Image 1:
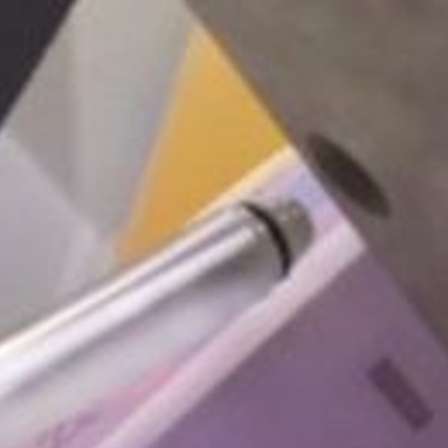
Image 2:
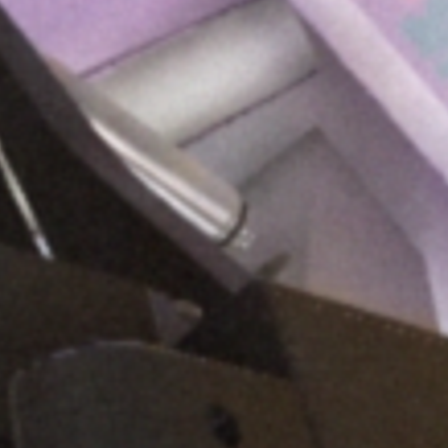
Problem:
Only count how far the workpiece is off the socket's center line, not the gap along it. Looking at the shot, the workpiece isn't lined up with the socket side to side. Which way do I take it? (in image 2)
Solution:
Left

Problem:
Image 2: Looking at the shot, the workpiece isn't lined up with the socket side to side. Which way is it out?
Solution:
Right

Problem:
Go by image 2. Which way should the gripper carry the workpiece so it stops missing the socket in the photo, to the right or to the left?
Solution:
It should carry it to the left.

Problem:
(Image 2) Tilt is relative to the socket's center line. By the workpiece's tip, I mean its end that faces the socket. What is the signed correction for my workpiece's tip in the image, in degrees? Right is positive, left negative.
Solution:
-15°

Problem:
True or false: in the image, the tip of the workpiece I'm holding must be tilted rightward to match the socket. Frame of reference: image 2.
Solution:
False

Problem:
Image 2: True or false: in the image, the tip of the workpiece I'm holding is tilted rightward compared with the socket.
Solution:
True

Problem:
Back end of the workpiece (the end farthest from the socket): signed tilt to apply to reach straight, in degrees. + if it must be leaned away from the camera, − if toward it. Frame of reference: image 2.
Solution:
15°

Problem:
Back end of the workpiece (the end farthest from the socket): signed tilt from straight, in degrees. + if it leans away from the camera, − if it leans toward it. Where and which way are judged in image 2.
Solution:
-15°
